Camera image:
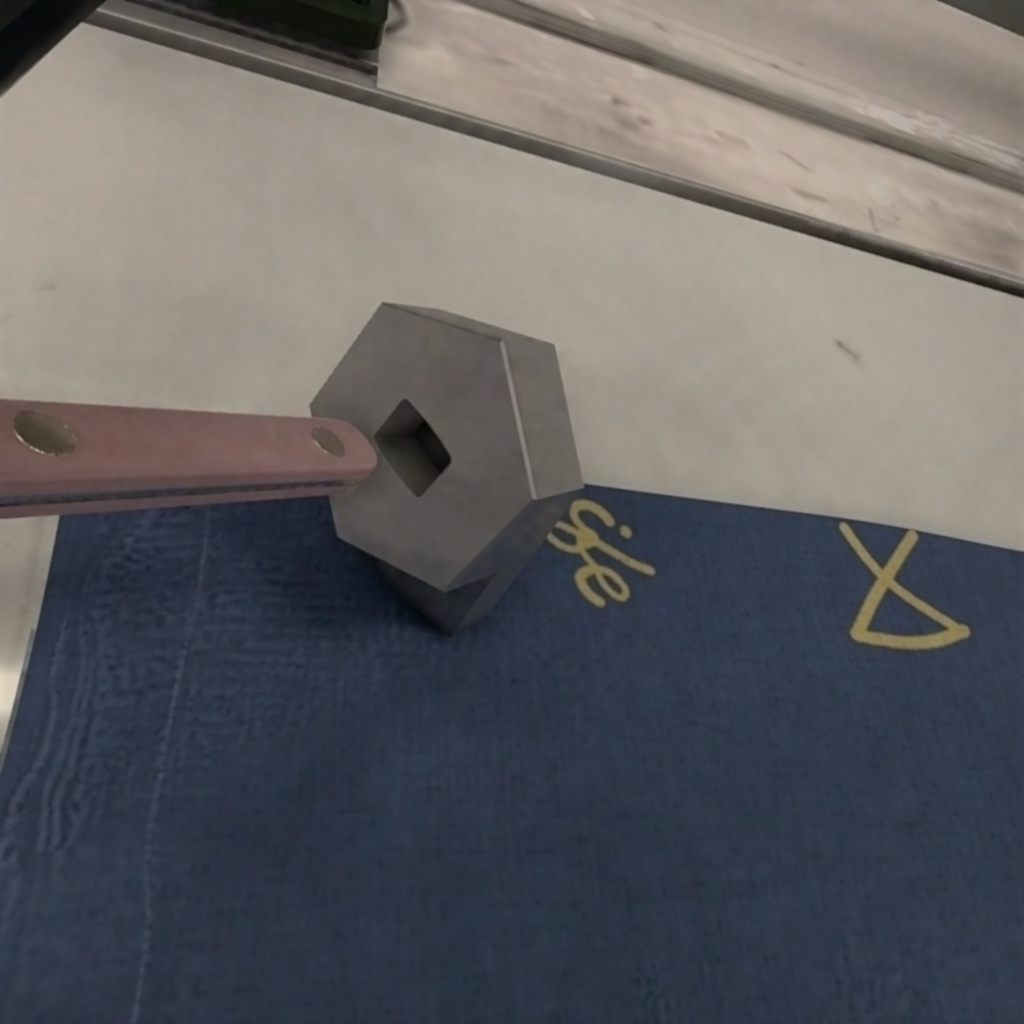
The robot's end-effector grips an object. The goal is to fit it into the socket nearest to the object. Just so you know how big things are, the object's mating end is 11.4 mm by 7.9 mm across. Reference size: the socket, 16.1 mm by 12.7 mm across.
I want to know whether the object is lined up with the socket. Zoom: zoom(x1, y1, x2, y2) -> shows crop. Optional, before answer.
zoom(170, 300, 520, 650)
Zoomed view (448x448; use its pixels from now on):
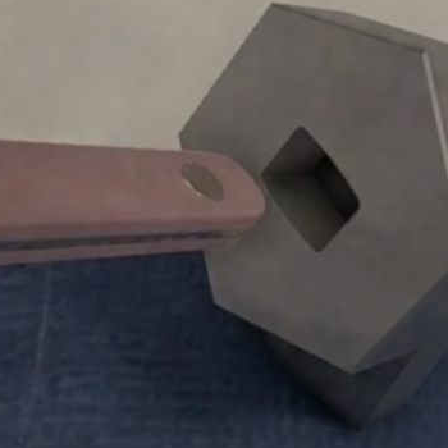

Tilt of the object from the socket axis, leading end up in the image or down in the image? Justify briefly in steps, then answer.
Leading end at [241, 199]
30 mm back along its center line: [74, 201]
If it were straight, that would be at [59, 221]
The difference has a component of 17.7 px up in the image
At about 8.95 px/mm, that's 17.7 / 8.95 = 2.0 mm
Its rear end leans asin(2.0 / 30) = 4° that way, so its leading end points down in the image
Answer: Down

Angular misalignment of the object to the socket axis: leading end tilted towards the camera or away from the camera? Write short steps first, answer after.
Leading end at [241, 199]
30 mm back along its center line: [74, 201]
If it were straight, that would be at [59, 221]
The difference has a component of 16.2 px towards the camera
At about 5.82 px/mm, that's 16.2 / 5.82 = 2.8 mm
Its rear end leans asin(2.8 / 30) = 5° that way, so its leading end points away from the camera
Answer: Away

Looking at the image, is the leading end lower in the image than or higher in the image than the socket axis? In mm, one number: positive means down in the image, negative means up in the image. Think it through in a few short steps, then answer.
Leading end at [241, 199], socket at [309, 189]
Gap along the axis ≈ 14.1 mm
Pushed straight in, it lands at [305, 192]
Its miss has a component of 2.2 px down in the image
Scale that way ≈ 6.72 px/mm
Offset = 2.2 / 6.72 = 0.3 mm
Answer: +0.3

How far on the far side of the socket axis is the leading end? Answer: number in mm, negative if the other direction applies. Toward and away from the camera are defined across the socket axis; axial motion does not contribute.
+0.7

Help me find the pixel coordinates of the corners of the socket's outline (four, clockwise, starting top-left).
[302, 120], [364, 202], [315, 257], [257, 177]

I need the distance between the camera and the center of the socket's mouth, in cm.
15.3 cm

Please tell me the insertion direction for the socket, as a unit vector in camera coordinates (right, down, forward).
[0.52, -0.14, 0.84]

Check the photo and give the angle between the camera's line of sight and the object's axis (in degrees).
38°

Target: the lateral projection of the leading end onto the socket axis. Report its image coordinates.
[244, 197]
